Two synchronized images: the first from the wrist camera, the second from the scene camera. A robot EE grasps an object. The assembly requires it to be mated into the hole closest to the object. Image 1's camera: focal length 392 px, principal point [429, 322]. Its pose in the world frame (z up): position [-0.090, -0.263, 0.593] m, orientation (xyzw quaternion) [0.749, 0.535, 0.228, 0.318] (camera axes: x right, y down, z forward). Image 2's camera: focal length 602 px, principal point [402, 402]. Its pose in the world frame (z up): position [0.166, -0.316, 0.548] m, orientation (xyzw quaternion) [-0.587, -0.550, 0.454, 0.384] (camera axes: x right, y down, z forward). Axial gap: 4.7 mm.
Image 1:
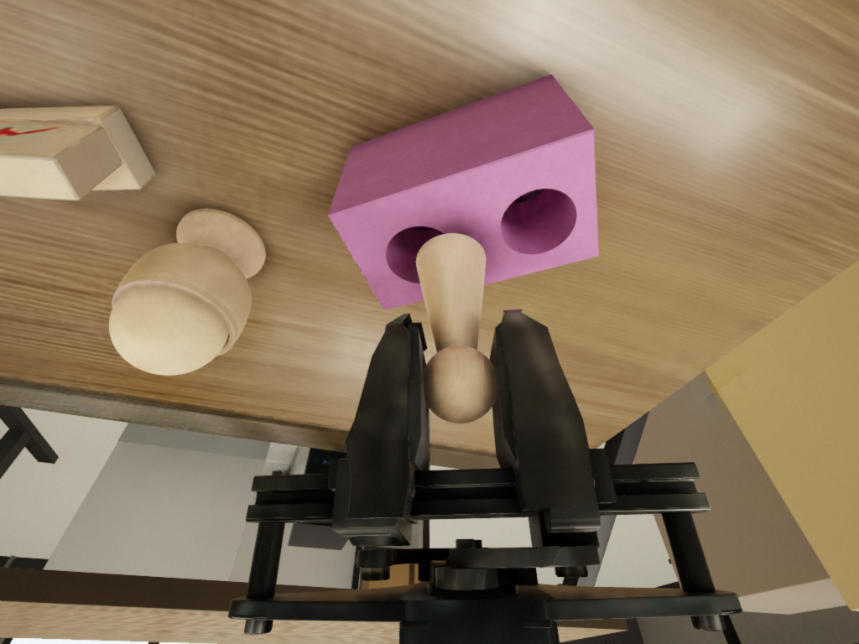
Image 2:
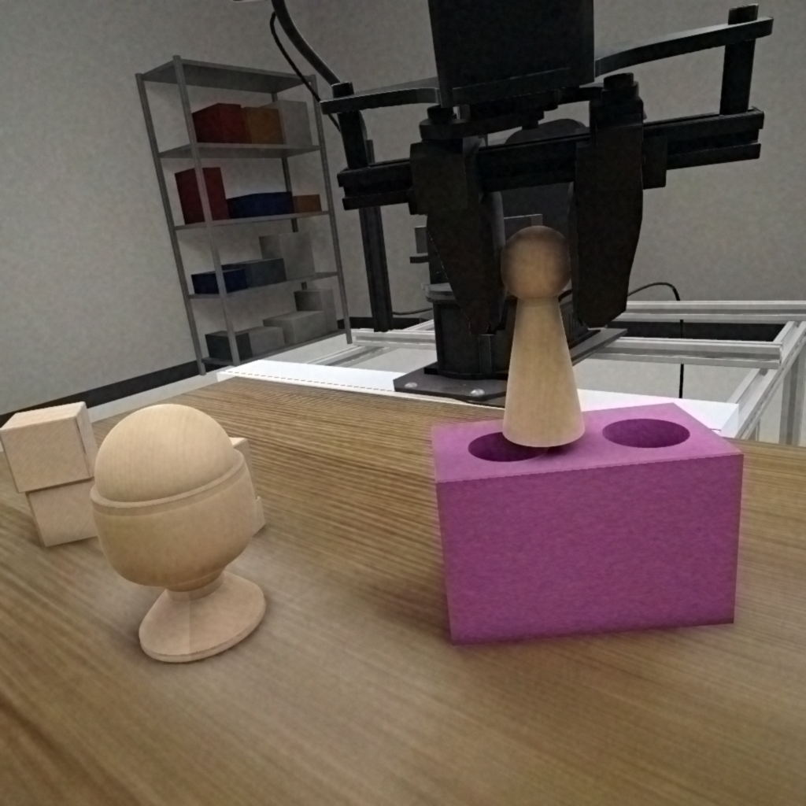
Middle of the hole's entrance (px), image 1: [420, 256]
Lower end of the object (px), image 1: [450, 261]
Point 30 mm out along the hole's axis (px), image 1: [419, 315]
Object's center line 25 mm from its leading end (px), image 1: [454, 314]
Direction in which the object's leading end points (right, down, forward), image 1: [-0.01, -0.75, 0.66]
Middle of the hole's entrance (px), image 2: [508, 445]
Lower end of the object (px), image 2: [543, 430]
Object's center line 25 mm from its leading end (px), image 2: [539, 351]
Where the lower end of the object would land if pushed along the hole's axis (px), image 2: [543, 444]
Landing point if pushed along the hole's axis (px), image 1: [450, 253]
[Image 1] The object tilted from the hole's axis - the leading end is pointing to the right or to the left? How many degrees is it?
Left, 0.4 degrees
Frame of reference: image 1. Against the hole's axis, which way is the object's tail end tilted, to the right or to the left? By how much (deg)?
Right, 0.4 degrees
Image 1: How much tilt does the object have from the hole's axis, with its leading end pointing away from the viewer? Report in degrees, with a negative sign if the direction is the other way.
-2.6
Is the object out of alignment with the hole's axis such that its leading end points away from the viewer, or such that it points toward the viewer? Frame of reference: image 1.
Toward
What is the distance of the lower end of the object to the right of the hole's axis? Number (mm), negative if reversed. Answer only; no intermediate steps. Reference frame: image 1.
10.6
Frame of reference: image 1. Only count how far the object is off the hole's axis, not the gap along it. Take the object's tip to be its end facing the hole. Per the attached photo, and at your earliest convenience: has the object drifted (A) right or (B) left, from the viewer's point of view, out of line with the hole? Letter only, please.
A
